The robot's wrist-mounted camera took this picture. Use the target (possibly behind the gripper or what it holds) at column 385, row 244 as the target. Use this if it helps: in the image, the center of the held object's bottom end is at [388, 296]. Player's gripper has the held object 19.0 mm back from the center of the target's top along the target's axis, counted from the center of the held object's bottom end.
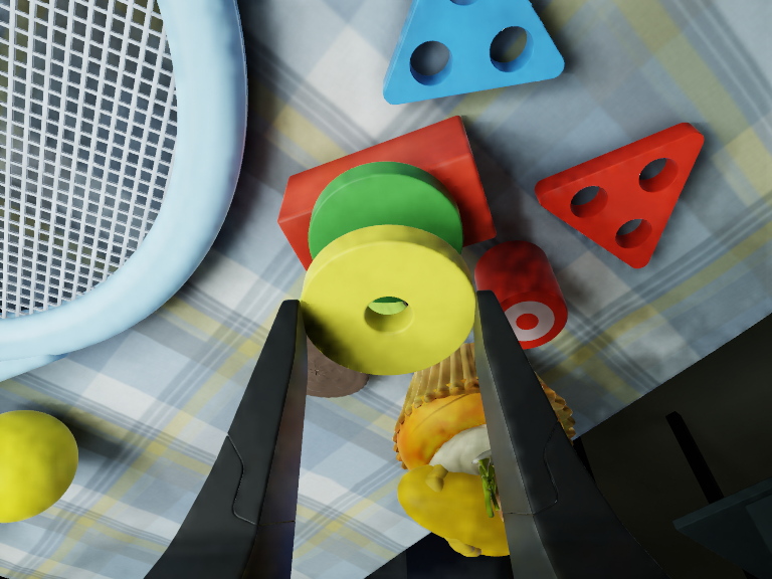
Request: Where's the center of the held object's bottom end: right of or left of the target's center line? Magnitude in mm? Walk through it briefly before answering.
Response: Leading end at [388, 296], target at [385, 244]
Gap along the axis ≈ 19.0 mm
Pushed straight on, it lands at [387, 253]
Its miss has a component of 1.2 px right
Scale that way ≈ 3.51 px/mm
Offset = 1.2 / 3.51 = 0.3 mm
=> Right, 0.3 mm
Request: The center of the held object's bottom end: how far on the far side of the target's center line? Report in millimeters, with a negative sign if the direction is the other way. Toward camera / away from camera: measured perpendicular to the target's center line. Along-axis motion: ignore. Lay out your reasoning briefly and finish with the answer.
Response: Leading end at [388, 296], target at [385, 244]
Gap along the axis ≈ 19.0 mm
Pushed straight on, it lands at [387, 253]
Its miss has a component of 9.1 px away from the camera
Scale that way ≈ 2.9 px/mm
Offset = 9.1 / 2.9 = 3.1 mm
=> 3.1
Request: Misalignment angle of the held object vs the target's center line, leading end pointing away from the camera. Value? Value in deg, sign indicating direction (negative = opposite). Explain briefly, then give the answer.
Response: Leading end at [388, 296]
10 mm back along its center line: [388, 321]
If it were straight, that would be at [388, 321]
The difference has a component of 0.2 px towards the camera
At about 3.02 px/mm, that's 0.2 / 3.02 = 0.1 mm
Its rear end leans asin(0.1 / 10) = 1° that way, so its leading end points away from the camera
=> 1
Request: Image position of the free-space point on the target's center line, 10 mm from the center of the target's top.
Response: [386, 265]
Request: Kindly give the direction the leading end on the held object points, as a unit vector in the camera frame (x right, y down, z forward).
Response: [-0.01, -0.62, 0.78]
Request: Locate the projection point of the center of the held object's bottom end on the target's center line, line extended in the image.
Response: [386, 286]
